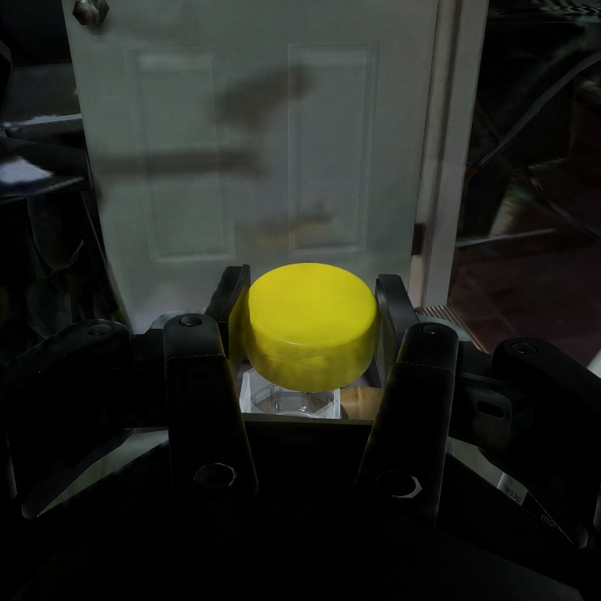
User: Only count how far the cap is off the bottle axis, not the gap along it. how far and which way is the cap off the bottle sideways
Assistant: 5.2 mm right

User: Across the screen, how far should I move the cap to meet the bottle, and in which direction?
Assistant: 5.2 mm to the left

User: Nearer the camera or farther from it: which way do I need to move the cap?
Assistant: Nearer the camera.

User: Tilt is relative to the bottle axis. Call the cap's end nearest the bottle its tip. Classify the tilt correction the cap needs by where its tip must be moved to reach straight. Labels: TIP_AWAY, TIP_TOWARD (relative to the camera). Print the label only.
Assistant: TIP_TOWARD

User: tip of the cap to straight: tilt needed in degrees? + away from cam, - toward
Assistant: -6°

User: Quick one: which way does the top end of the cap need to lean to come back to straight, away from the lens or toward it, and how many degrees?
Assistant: Away from the lens, 6°
